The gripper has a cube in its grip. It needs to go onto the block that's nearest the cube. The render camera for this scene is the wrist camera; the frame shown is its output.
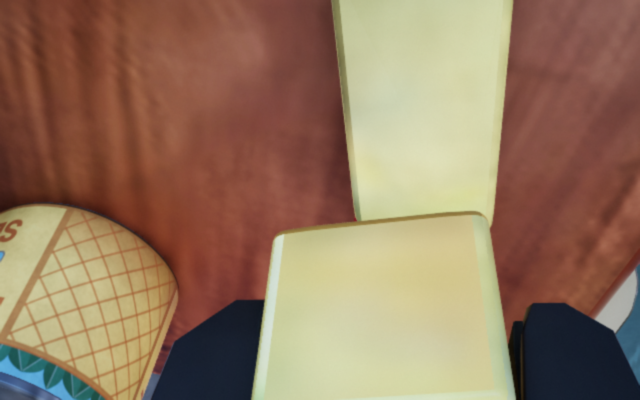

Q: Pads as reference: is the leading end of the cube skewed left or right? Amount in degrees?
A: 0°

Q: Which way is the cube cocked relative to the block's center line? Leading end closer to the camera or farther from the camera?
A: Farther

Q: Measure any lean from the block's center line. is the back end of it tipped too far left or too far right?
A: right

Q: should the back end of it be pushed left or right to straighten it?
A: left

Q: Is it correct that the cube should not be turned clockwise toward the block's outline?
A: No

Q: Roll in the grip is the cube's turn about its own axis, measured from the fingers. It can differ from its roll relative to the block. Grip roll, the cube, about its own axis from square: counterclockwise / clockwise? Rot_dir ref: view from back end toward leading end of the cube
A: Counterclockwise

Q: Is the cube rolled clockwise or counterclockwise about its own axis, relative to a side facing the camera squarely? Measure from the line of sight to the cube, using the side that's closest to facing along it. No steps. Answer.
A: Counterclockwise

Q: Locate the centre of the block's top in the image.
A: (420, 121)

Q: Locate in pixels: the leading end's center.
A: (391, 283)

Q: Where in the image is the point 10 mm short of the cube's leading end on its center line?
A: (392, 339)

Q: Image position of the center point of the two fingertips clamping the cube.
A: (389, 313)

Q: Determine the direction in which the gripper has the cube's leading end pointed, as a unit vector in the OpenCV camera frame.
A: [0.05, -0.70, 0.71]

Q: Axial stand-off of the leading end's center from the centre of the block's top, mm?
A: 36 mm

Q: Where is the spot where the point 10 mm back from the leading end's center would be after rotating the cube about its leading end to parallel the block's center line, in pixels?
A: (383, 340)

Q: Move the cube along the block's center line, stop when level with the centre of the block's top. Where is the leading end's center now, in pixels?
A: (411, 121)
